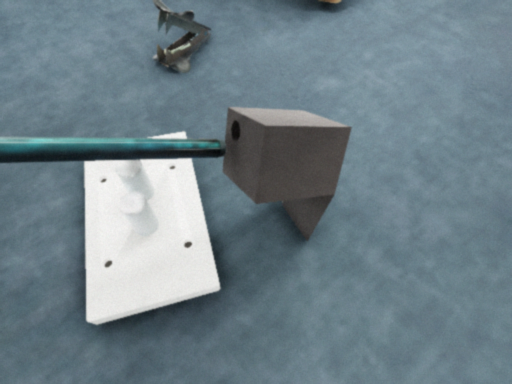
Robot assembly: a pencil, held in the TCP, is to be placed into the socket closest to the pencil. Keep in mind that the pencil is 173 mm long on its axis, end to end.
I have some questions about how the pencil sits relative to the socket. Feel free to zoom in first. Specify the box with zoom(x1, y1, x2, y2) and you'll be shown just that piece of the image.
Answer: zoom(160, 100, 270, 210)
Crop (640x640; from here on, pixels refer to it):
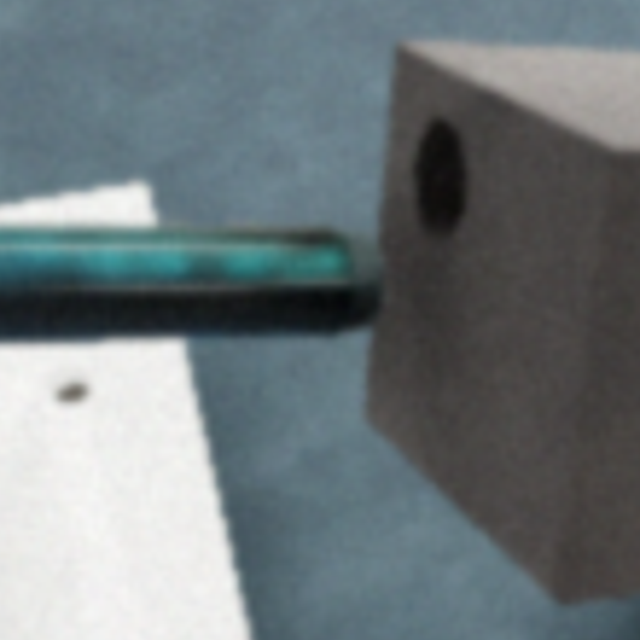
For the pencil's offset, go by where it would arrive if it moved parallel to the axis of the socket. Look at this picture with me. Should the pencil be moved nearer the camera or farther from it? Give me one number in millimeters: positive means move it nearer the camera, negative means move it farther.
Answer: +4.2 mm
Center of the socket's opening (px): (440, 181)
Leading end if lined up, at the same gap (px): (395, 181)
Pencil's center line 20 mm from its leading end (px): (71, 283)
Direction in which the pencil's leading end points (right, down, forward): [0.87, -0.08, 0.49]
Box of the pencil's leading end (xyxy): [353, 231, 393, 330]
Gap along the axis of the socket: 3.1 mm
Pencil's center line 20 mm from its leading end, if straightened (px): (70, 287)
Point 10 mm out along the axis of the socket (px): (293, 180)
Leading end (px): (372, 281)
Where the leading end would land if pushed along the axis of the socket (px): (415, 280)
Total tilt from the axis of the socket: 1.3°
